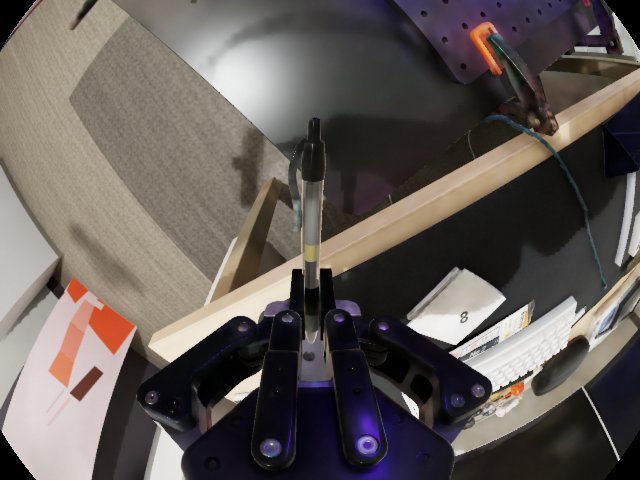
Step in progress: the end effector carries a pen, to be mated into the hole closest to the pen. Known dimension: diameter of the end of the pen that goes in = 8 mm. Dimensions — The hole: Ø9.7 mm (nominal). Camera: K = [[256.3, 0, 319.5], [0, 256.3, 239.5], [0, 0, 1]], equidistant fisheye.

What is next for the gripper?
Shift the pen 2.0 mm to the left and 2.1 mm further from the camera. Then slide it straight in.
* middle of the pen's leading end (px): (311, 341)
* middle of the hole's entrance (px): (308, 356)
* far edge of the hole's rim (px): (308, 351)
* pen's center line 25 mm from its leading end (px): (311, 318)
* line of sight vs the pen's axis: 37°
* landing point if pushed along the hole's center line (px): (311, 358)
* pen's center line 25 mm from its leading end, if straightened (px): (310, 319)
